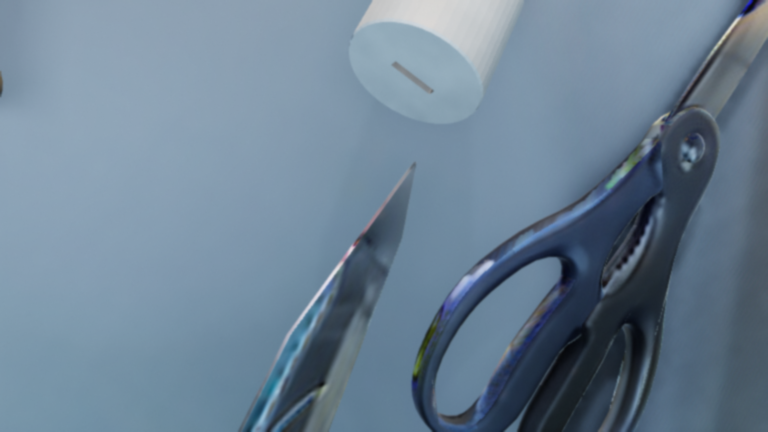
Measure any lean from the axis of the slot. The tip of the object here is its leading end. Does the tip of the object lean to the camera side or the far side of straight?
It leans to the camera side, by 4°.
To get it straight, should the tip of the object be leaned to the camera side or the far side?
Lean it 4° to the far side.
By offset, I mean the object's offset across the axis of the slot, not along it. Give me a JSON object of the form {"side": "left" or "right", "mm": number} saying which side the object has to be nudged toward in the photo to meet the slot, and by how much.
{"side": "left", "mm": 9}
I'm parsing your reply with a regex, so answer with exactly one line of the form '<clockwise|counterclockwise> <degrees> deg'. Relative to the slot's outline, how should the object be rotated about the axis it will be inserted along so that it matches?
counterclockwise 13 deg
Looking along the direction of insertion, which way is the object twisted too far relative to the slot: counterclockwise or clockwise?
clockwise
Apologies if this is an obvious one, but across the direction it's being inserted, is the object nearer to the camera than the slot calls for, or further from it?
further
